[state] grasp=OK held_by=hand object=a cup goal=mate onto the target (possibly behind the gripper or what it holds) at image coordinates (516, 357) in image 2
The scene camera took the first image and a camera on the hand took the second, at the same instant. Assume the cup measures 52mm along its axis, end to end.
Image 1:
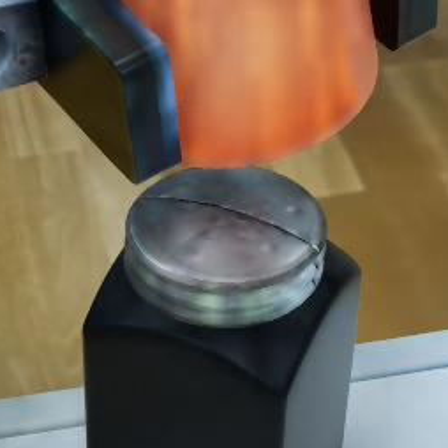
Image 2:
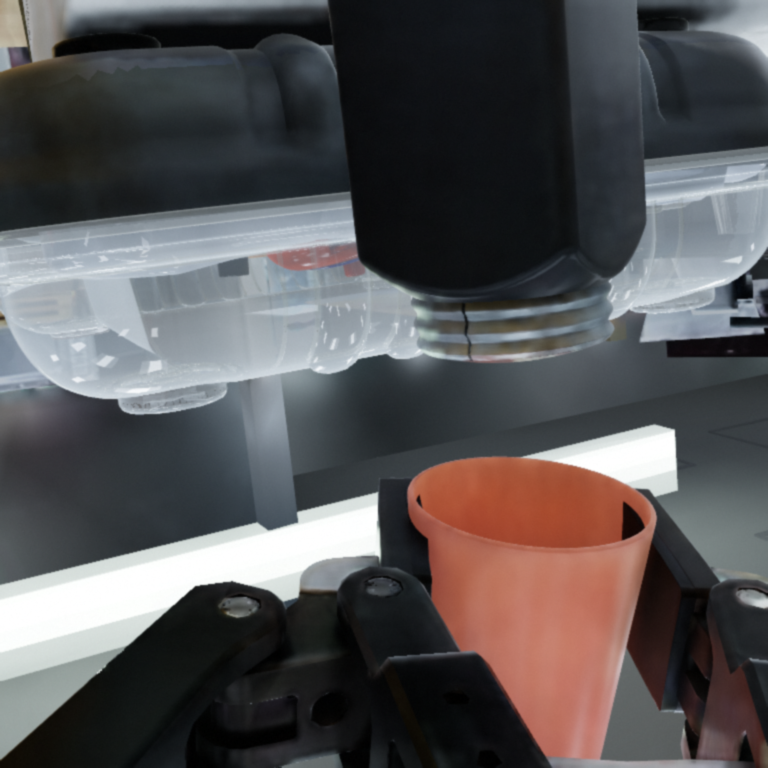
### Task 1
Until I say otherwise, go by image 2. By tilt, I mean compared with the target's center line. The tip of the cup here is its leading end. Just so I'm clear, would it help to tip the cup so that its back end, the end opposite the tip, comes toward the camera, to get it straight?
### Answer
Yes

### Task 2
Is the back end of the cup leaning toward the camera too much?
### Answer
No

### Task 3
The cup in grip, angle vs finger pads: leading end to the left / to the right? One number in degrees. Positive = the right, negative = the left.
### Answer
-1

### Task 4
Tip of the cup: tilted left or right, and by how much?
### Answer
Right by 9°

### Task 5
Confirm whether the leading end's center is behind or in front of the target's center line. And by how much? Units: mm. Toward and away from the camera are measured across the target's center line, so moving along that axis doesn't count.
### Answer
behind, 1.8 mm

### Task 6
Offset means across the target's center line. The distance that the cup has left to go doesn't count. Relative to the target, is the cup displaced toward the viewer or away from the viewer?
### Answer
Away from the viewer
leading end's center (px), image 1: [232, 74]
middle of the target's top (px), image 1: [221, 203]
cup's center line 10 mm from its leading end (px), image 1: [226, 18]
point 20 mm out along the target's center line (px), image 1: [221, 91]
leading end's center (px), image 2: [530, 494]
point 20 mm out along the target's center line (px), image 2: [526, 478]
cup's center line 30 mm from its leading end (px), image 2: [516, 658]
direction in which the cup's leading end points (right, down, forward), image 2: [0.04, -0.97, -0.24]
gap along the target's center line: 23.4 mm
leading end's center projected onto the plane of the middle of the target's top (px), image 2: [519, 355]
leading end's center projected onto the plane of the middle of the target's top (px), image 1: [231, 207]

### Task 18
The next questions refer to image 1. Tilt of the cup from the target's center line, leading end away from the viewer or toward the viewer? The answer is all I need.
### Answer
away

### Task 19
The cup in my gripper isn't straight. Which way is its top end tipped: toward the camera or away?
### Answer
Toward the camera.
